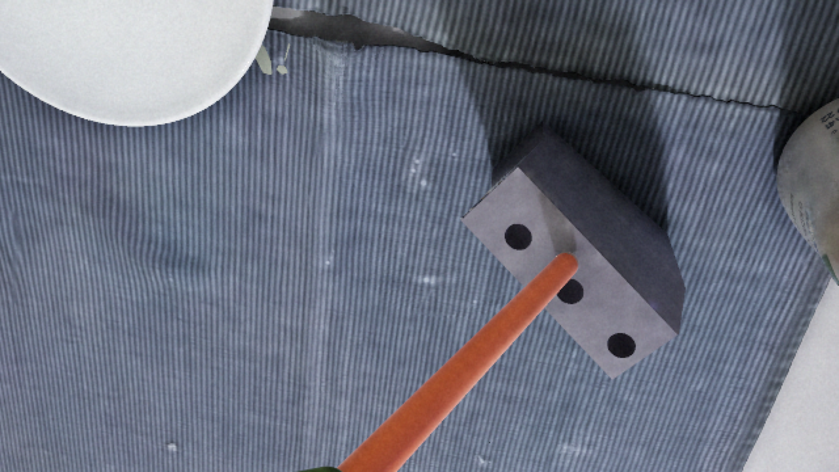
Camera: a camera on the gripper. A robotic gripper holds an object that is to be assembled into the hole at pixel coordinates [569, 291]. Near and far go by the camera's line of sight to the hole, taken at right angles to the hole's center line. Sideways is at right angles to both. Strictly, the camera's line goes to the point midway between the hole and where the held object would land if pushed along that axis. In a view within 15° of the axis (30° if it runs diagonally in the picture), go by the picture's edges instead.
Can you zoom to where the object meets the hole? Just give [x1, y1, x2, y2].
[490, 200, 660, 370]
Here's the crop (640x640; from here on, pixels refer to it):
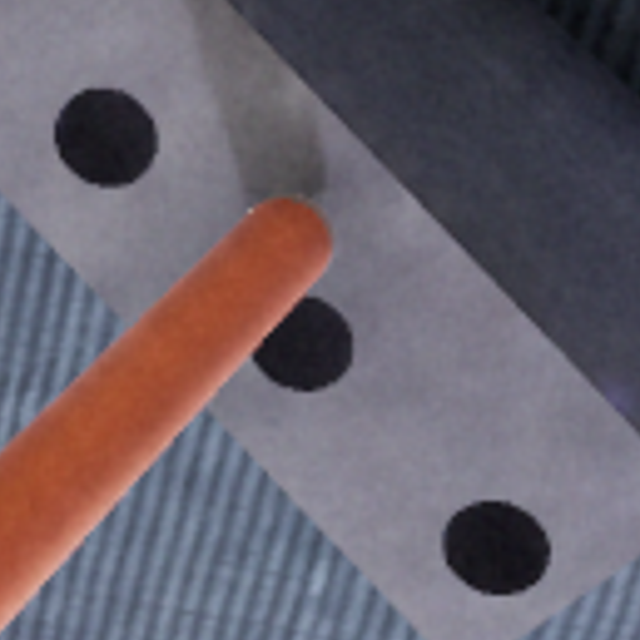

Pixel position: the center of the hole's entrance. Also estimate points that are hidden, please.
(300, 343)

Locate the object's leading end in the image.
(291, 236)

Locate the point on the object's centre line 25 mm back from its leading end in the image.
(211, 320)

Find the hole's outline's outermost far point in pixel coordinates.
(279, 385)

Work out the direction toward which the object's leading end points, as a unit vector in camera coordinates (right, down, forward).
[0.43, -0.25, 0.87]

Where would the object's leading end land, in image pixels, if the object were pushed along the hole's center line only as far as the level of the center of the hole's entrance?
(298, 223)

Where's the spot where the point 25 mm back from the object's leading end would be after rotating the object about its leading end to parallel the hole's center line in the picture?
(234, 345)

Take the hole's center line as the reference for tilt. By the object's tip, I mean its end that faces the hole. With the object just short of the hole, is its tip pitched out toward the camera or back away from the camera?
Back away from the camera

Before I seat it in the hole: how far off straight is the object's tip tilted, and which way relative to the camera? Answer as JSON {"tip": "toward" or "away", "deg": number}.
{"tip": "away", "deg": 2}

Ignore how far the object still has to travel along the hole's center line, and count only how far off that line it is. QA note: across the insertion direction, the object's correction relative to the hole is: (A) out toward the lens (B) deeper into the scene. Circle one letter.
B

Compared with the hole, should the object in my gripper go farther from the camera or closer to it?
It should go farther from the camera.

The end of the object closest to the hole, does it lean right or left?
It leans right.

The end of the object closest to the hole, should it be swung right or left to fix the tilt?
It should be swung left.

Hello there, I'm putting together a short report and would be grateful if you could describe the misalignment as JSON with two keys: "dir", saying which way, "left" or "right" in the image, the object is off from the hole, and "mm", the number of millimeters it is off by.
{"dir": "left", "mm": 5}

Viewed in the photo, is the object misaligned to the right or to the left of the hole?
Left
